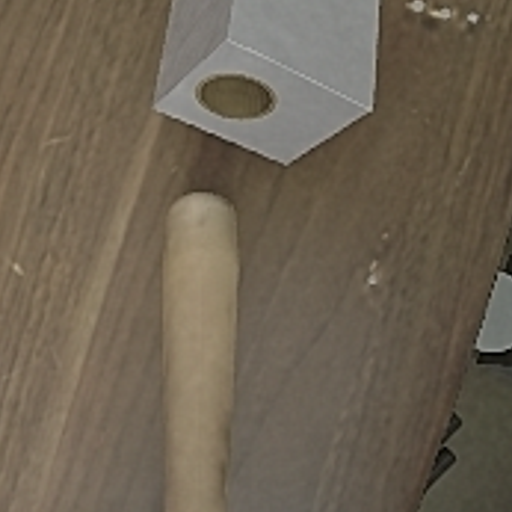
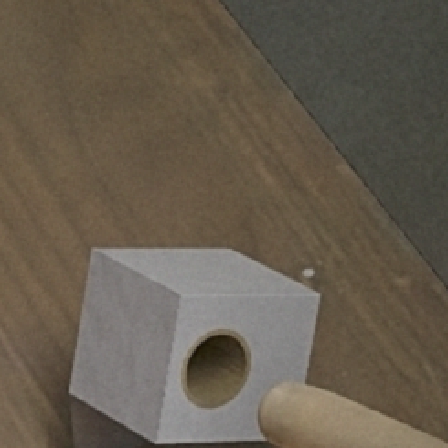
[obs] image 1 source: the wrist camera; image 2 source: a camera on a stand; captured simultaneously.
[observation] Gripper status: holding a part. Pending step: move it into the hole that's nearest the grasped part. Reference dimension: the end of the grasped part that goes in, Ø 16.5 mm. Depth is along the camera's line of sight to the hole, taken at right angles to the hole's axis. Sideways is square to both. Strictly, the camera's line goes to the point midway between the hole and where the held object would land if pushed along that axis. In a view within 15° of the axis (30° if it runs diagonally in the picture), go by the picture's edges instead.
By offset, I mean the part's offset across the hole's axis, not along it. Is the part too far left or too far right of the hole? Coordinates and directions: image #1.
left

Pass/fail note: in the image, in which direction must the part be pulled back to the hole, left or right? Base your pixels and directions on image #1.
Right

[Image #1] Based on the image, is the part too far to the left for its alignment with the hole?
Yes

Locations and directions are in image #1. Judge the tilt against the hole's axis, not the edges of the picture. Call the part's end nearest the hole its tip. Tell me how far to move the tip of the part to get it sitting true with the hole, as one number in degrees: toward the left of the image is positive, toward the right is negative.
-7°

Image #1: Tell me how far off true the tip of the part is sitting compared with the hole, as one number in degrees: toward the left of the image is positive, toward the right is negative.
7°

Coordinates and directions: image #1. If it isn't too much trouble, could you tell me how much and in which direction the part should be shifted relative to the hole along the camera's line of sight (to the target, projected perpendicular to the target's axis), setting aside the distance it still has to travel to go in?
2.7 mm away from the camera

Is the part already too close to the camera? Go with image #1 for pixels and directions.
Yes

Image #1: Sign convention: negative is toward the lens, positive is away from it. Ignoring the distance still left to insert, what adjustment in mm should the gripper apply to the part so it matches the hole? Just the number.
2.7
